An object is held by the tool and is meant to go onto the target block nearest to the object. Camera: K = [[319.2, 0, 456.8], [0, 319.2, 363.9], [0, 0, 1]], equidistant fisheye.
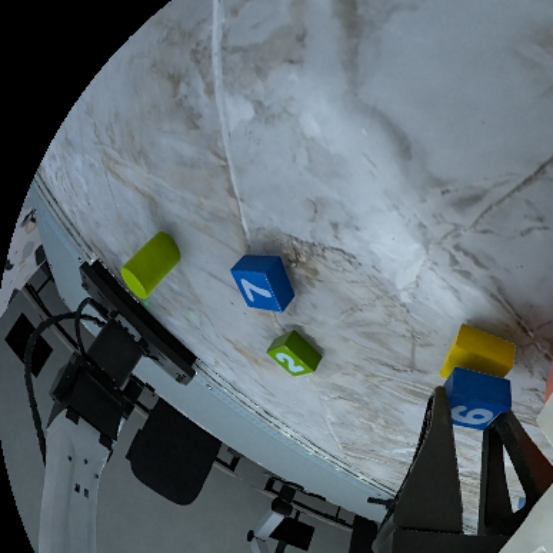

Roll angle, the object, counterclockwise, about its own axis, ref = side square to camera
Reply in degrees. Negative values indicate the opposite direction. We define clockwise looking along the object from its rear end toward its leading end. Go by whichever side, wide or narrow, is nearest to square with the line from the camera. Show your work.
Across its leading end, its midline runs from x=444, y=381 to x=498, y=393
Square to the camera, that would run from x=443, y=387 to x=501, y=388
So it's rolled about 22° clockwise
Answer: -22

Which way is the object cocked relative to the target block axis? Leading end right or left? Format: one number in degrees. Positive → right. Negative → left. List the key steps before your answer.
Leading end at x=472, y=387
10 mm back along its center line: x=471, y=405
If it were straight, that would be at x=468, y=405
The difference has a component of 3.7 px right
At about 2.16 px/mm, that's 3.7 / 2.16 = 1.7 mm
Its rear end leans asin(1.7 / 10) = 10° that way, so its leading end points left
Answer: -10

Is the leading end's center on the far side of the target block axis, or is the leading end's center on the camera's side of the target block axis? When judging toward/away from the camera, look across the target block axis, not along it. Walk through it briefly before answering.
Leading end at x=472, y=387, target block at x=473, y=372
Gap along the axis ≈ 6.4 mm
Pushed straight on, it lands at x=474, y=376
Its miss has a component of 3.7 px away from the camera
Scale that way ≈ 1.17 px/mm
Offset = 3.7 / 1.17 = 3.2 mm
Answer: Far side
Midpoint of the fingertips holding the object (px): x=468, y=398
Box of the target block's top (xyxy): [438, 345, 513, 395]
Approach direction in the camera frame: [0.21, -0.78, 0.59]
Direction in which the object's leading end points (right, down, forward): [0.04, -0.80, 0.60]
